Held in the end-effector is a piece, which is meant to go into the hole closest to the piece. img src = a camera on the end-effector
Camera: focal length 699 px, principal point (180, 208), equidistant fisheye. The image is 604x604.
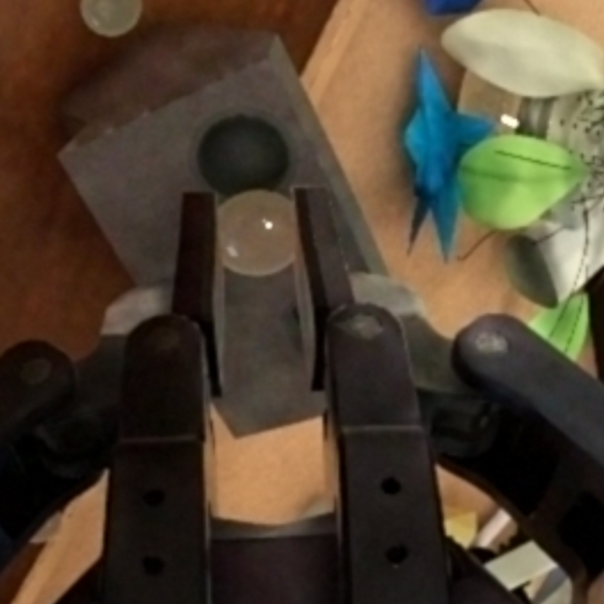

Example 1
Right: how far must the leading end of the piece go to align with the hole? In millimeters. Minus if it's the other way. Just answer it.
-6.8

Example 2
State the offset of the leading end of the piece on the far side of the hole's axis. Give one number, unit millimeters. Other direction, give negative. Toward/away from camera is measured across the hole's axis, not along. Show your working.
Leading end at (256, 222), hole at (242, 158)
Gap along the axis ≈ 20.1 mm
Pushed straight in, it lands at (265, 183)
Its miss has a component of 17.3 px away from the camera
Scale that way ≈ 3.91 px/mm
Offset = 17.3 / 3.91 = 4.4 mm
Answer: 4.4

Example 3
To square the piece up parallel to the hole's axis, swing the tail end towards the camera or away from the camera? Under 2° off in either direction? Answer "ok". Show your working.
Leading end at (256, 222)
10 mm back along its center line: (258, 252)
If it were straight, that would be at (251, 245)
The difference has a component of 4.7 px away from the camera
At about 4.38 px/mm, that's 4.7 / 4.38 = 1.1 mm
Its tail end leans asin(1.1 / 10) = 6° that way, so its leading end points towards the camera
Answer: towards

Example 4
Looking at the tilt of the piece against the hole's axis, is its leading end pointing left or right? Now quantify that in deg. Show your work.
Leading end at (256, 222)
10 mm back along its center line: (258, 252)
If it were straight, that would be at (251, 245)
The difference has a component of 8.7 px right
At about 5.06 px/mm, that's 8.7 / 5.06 = 1.7 mm
Its tail end leans asin(1.7 / 10) = 10° that way, so its leading end points left
Answer: 10° left
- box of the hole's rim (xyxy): [197, 115, 289, 200]
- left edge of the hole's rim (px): (197, 146)
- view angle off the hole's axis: 23°
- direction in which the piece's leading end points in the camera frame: [0.06, -0.57, 0.82]
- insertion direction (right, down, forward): [0.20, -0.44, 0.87]
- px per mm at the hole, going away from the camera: 3.9
